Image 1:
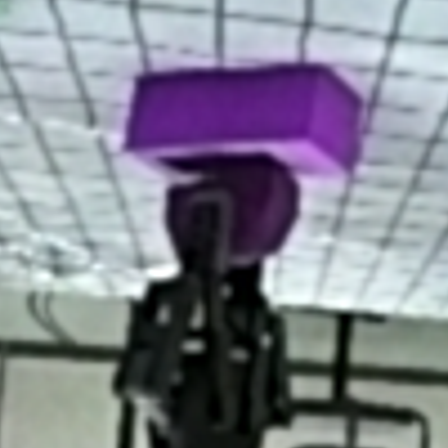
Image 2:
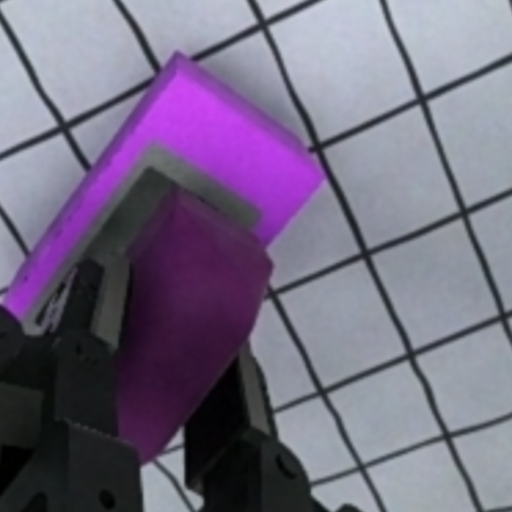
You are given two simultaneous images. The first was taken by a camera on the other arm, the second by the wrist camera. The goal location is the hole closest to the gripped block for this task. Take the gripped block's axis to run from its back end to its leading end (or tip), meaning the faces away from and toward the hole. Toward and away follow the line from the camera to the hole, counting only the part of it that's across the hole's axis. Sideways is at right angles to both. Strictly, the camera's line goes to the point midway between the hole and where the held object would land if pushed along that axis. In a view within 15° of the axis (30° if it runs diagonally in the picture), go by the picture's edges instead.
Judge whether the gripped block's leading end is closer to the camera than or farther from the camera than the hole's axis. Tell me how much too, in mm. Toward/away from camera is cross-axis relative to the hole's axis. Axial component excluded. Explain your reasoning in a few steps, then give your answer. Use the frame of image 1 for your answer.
Image 1: leading end at [232, 184], hole at [223, 163]
Image 2: leading end at [156, 296], hole at [132, 274]
Let g be the gap along the axis, d the offset away from image 1's camera, and s the offset to the right in image 1
s ≈ 6.1 mm
In image 1 it looks 9.0 mm out along the axis: 0.96 g + 0.27 d = 9.0
In image 2 it looks 5.2 mm out along the axis: 0.52 g + 0.73 d - 0.44 s = 5.2
Solving: g = 7.9 mm, d = 5.2 mm
Answer: Farther, 5.2 mm
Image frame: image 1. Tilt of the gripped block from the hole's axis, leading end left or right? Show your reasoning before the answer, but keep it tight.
Leading end at [232, 184]
30 mm back along its center line: [231, 245]
If it were straight, that would be at [224, 245]
The difference has a component of 6.6 px right
At about 2.02 px/mm, that's 6.6 / 2.02 = 3.3 mm
Its back end leans asin(3.3 / 30) = 6° that way, so its leading end points left
Answer: Left
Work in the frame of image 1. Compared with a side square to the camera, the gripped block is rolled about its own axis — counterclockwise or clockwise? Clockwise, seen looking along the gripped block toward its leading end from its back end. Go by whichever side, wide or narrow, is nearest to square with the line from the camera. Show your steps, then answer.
Across its leading end, its midline runs from [179, 194] to [288, 173]
Square to the camera, that would run from [170, 184] to [295, 183]
So it's rolled about 30° counterclockwise
Answer: Counterclockwise
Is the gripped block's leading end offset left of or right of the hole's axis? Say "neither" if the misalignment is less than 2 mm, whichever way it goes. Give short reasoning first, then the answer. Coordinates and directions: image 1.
Leading end at [232, 184], hole at [223, 163]
Gap along the axis ≈ 7.9 mm
Pushed straight in, it lands at [235, 167]
Its miss has a component of 12.2 px right
Scale that way ≈ 2.0 px/mm
Offset = 12.2 / 2.0 = 6.1 mm
Answer: Right
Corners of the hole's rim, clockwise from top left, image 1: [151, 156], [266, 150], [296, 171], [184, 176]
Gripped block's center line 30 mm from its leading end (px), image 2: [163, 357]
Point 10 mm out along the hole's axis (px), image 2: [130, 293]
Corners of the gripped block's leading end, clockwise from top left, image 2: [173, 181], [262, 238], [141, 403], [53, 353]
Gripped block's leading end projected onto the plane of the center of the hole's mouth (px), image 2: [157, 281]
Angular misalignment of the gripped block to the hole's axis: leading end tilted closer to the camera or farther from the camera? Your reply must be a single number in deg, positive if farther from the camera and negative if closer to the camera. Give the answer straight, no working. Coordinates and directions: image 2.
6
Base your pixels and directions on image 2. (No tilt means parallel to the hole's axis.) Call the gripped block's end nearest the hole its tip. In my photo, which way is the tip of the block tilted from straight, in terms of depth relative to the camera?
Away from the camera
